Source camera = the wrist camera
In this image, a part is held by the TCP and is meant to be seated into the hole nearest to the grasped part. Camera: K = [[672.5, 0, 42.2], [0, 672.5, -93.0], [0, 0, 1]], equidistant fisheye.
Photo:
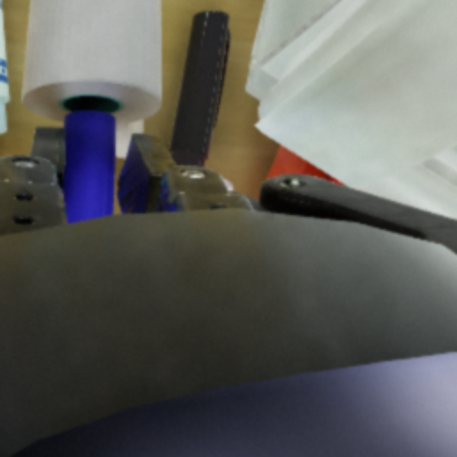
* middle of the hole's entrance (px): (91, 105)
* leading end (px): (90, 118)
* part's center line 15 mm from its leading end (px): (87, 173)
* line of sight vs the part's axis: 72°
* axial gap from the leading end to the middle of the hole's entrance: 2 mm
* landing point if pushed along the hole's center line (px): (90, 109)
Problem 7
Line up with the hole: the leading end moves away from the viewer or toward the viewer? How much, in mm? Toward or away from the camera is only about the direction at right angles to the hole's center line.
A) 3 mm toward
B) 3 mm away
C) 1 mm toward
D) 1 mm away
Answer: A
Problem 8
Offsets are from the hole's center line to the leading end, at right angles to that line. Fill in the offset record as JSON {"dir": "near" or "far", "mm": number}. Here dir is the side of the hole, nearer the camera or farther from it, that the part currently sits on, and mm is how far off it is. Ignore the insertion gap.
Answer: {"dir": "far", "mm": 3}
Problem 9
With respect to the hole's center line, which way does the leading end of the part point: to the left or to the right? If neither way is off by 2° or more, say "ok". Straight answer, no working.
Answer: ok
